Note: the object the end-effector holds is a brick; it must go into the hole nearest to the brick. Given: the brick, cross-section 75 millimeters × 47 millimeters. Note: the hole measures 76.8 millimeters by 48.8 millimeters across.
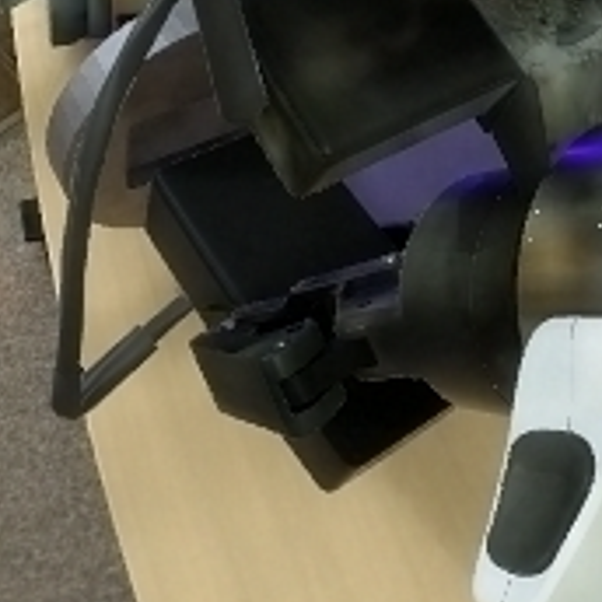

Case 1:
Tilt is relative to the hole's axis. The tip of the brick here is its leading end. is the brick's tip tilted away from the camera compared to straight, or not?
no

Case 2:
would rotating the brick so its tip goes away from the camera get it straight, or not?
yes

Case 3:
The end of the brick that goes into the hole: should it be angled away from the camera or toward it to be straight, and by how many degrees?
Away from the camera, 3°

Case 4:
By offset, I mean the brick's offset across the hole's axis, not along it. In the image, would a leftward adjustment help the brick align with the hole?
No
